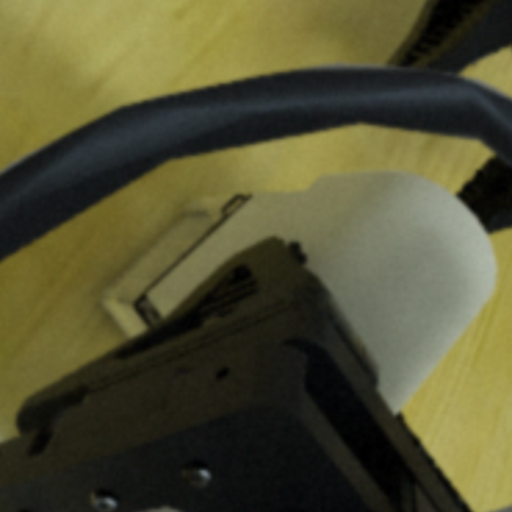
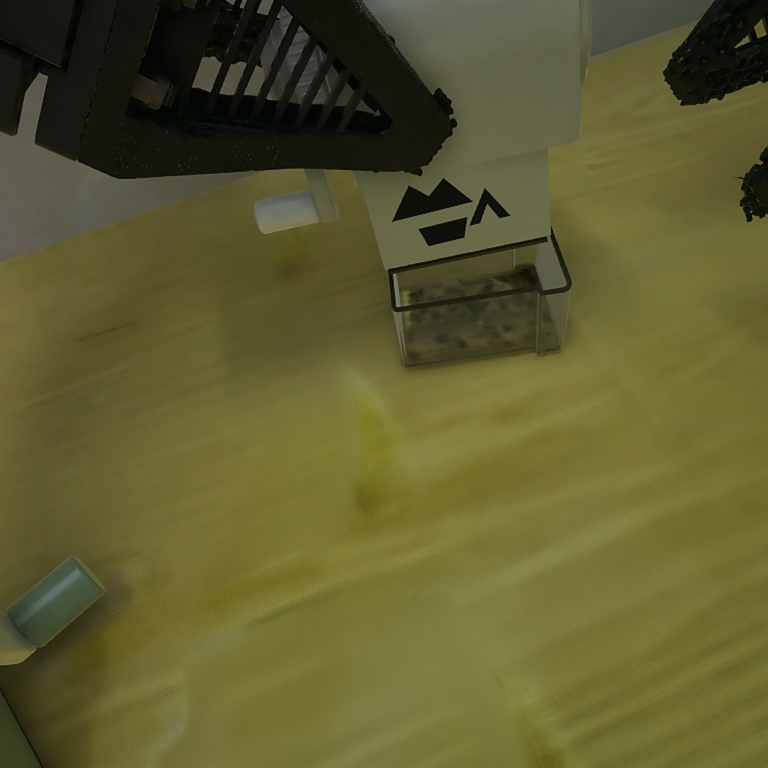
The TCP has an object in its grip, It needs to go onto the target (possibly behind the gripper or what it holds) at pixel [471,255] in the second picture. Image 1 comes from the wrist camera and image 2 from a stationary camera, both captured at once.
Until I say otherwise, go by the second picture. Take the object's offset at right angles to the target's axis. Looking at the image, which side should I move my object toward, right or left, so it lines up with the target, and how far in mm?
Right, 3.5 mm
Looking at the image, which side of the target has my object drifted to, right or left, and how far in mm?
Left, 3.5 mm
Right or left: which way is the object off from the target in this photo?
It's off to the left.
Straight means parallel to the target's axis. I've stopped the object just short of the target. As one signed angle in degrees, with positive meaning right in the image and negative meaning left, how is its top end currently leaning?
-3°
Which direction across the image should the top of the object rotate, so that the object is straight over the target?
Right
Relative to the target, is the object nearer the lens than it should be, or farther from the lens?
Farther
